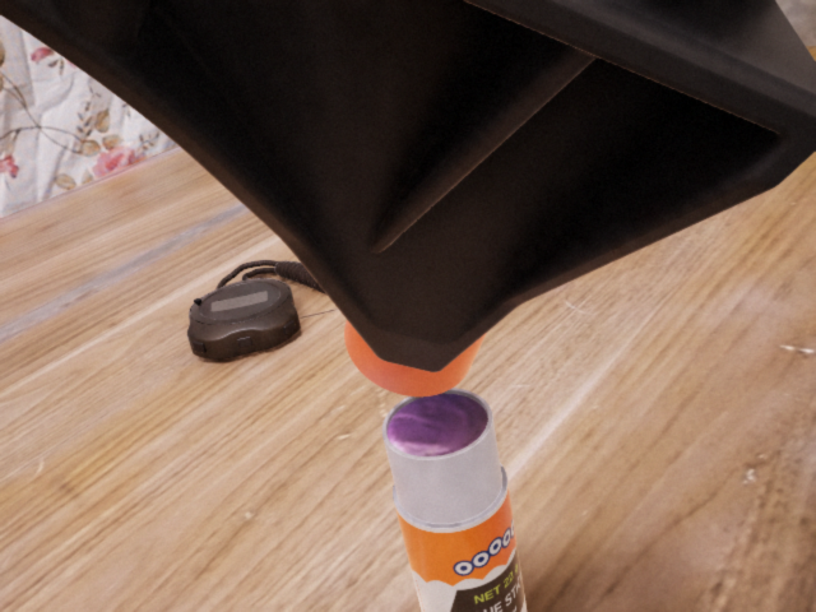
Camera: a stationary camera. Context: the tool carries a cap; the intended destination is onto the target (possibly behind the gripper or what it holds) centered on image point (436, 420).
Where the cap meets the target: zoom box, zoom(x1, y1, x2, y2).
zoom(330, 230, 580, 480)
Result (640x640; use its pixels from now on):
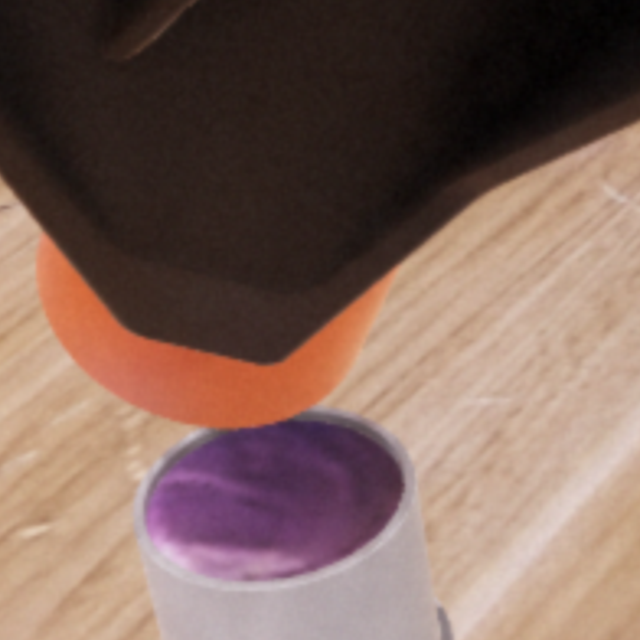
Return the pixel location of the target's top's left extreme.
(130, 518)
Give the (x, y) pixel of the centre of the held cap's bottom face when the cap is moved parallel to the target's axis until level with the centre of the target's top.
(247, 494)
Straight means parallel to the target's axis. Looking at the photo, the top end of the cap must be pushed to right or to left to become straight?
left
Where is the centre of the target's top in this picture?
(272, 489)
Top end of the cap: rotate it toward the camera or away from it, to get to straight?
Away
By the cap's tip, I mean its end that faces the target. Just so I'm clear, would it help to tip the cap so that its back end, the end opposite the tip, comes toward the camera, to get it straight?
No
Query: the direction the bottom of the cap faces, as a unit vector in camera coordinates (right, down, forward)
[-0.21, 0.62, 0.76]
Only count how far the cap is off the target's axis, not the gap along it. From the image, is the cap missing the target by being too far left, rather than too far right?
Yes
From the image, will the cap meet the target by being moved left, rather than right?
No
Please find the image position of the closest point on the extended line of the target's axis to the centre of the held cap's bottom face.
(230, 278)
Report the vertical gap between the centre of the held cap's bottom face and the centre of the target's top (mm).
21.5 mm
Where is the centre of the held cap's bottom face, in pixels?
(204, 283)
